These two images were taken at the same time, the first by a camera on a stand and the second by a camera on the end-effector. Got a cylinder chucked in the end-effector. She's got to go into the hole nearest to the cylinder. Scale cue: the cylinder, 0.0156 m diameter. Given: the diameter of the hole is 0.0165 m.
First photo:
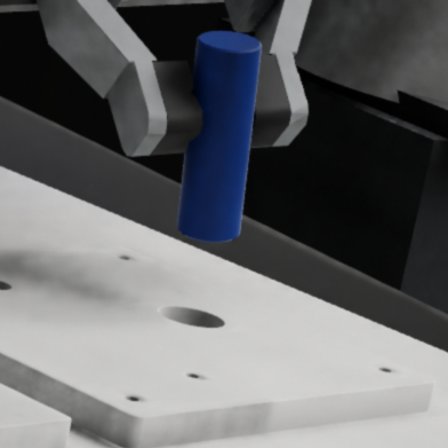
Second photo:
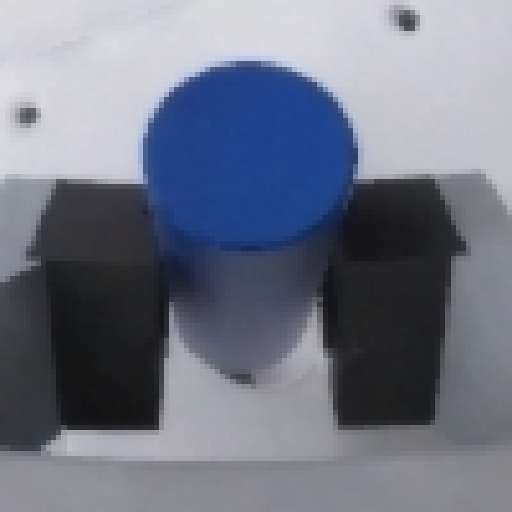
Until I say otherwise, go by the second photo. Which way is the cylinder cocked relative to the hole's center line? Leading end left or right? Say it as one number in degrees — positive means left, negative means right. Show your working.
Leading end at (241, 311)
30 mm back along its center line: (245, 232)
If it were straight, that would be at (193, 261)
The difference has a component of 51.6 px right
At about 11.28 px/mm, that's 51.6 / 11.28 = 4.6 mm
Its tail end leans asin(4.6 / 30) = 9° that way, so its leading end points left
So: 9
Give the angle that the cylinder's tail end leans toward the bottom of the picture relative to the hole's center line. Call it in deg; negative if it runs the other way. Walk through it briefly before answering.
Leading end at (241, 311)
30 mm back along its center line: (245, 232)
If it were straight, that would be at (193, 261)
The difference has a component of 28.6 px toward the top of the picture
At about 10.55 px/mm, that's 28.6 / 10.55 = 2.7 mm
Its tail end leans asin(2.7 / 30) = 5° that way, so its leading end points toward the bottom of the picture
So: -5
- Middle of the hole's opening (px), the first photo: (191, 316)
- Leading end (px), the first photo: (208, 231)
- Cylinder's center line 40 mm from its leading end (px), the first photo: (225, 76)
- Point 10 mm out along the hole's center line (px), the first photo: (199, 277)
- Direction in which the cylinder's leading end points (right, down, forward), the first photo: [-0.10, 0.93, 0.36]
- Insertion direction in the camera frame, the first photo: [-0.20, 0.95, 0.22]
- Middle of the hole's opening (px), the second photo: (263, 330)
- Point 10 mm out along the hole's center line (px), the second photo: (254, 320)
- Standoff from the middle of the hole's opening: 21.9 mm
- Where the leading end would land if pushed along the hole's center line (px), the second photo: (263, 333)
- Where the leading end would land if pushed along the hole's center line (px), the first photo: (190, 315)
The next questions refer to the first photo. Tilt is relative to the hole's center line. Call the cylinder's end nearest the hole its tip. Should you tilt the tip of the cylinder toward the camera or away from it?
toward
